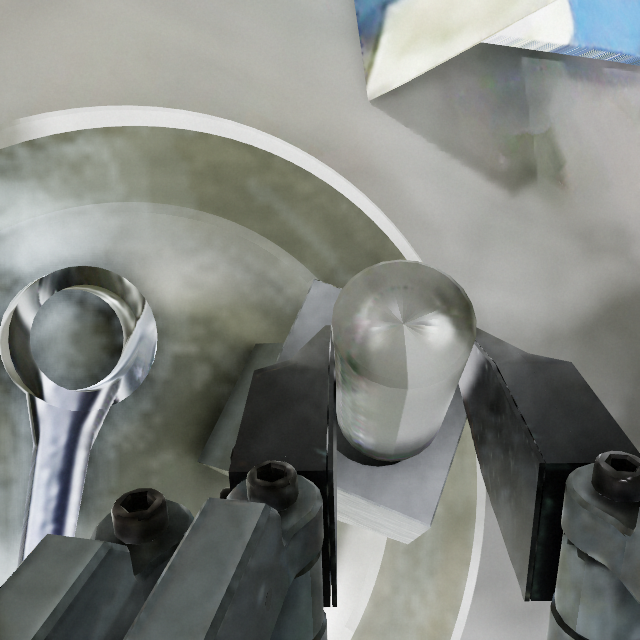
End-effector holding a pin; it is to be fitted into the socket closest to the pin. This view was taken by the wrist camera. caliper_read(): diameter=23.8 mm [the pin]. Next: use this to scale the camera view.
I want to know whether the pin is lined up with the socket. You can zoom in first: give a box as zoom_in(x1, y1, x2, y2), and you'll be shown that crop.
zoom_in(250, 250, 520, 520)
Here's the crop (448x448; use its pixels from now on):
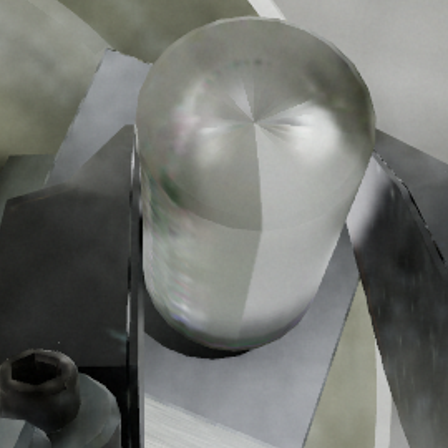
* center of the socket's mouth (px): [209, 264]
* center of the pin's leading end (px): [230, 266]
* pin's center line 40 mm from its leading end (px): [251, 142]
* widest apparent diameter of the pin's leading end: 177 px
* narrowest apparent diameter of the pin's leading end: 166 px
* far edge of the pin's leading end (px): [252, 188]
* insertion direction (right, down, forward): [0.01, 0.39, 0.92]
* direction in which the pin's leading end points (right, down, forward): [0.04, 0.44, 0.89]
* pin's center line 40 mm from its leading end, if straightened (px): [263, 164]
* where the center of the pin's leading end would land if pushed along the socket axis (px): [228, 271]
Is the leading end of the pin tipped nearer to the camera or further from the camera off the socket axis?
nearer
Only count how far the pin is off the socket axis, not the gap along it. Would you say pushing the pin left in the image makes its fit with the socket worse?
No
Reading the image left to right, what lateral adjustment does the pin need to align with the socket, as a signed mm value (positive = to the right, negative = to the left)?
-2.8 mm
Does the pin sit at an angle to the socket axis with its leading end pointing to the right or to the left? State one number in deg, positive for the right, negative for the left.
+3
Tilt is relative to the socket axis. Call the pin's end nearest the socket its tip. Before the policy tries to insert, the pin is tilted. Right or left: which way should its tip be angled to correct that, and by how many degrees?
Left, 3 degrees
